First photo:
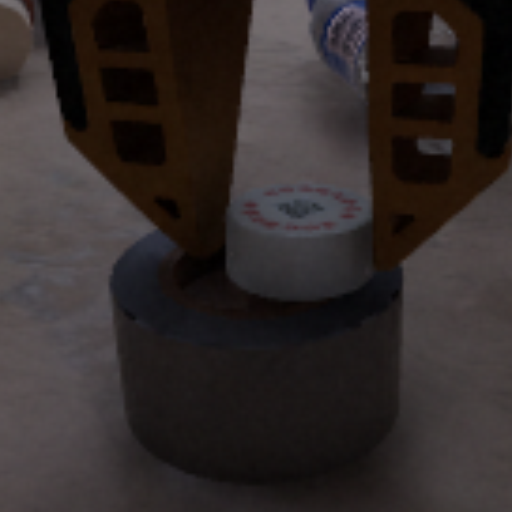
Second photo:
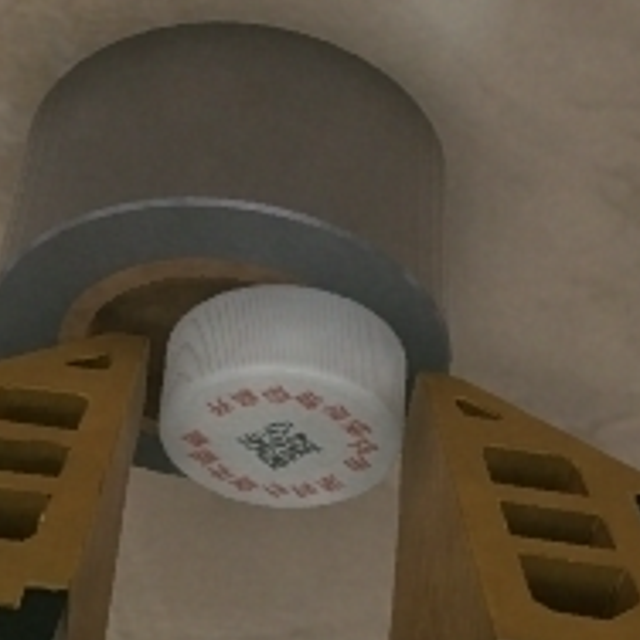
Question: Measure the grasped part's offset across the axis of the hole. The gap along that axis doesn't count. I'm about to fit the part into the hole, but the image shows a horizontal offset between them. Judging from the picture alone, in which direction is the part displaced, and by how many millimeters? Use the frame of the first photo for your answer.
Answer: Right, 9.2 mm.

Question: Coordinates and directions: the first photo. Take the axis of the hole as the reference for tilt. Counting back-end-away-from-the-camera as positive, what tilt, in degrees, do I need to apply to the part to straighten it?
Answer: -2 degrees

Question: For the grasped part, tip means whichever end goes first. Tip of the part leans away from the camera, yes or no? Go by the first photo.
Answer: No
